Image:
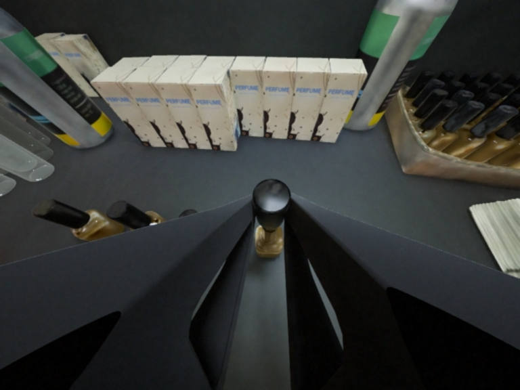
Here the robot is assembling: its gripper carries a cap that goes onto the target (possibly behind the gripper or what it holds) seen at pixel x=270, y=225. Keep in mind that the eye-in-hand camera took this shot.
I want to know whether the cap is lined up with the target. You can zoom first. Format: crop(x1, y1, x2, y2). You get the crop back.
crop(210, 160, 320, 270)
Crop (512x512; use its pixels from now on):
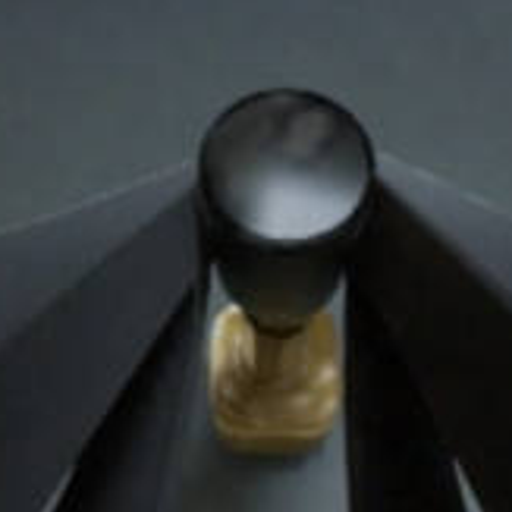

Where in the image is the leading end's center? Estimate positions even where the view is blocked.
(279,260)

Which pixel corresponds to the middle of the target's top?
(278,303)

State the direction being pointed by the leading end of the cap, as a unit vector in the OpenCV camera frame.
[0.04, 0.41, 0.91]

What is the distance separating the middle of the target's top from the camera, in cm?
11.3 cm

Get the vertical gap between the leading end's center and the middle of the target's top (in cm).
2.39

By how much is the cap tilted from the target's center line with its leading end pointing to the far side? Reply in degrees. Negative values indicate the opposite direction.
7

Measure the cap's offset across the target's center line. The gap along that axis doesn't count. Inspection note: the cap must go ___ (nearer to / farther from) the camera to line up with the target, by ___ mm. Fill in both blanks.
Farther from, 3.3 mm

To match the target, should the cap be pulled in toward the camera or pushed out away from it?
Pushed out

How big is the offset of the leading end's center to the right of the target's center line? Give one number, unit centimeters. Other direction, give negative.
-0.03
